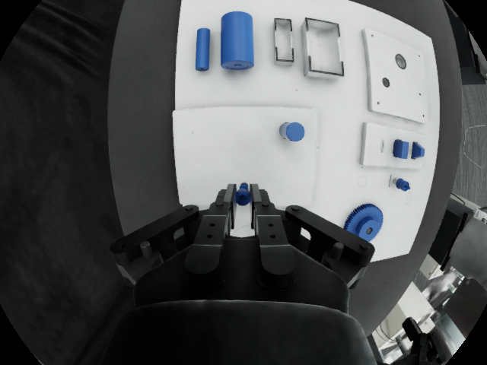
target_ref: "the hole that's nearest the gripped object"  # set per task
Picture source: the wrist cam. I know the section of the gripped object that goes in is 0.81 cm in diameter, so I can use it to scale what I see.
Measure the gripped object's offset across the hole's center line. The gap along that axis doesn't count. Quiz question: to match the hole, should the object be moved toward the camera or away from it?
Away from it

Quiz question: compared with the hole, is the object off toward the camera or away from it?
Toward it
